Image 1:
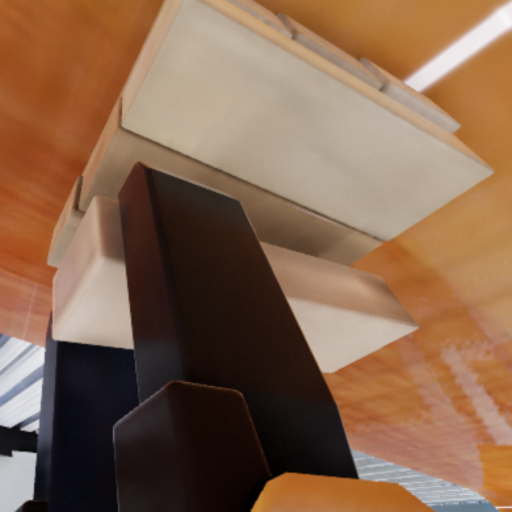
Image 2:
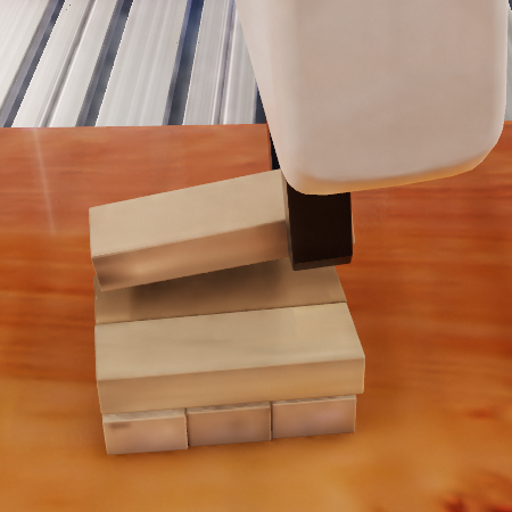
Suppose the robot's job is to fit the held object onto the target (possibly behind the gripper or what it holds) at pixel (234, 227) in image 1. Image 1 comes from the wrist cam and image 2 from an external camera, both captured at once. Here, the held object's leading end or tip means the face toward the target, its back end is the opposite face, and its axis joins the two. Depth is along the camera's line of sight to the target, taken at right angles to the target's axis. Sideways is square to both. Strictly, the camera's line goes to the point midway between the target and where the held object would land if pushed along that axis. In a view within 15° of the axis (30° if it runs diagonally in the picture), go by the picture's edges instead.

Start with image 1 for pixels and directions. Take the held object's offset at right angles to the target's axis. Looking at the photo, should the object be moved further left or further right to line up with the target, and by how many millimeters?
Further right, 4.1 mm
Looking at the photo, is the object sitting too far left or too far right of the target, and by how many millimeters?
Too far left, 4.1 mm
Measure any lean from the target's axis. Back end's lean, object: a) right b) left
a
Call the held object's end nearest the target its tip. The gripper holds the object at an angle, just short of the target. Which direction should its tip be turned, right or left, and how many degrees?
Right, 8 degrees
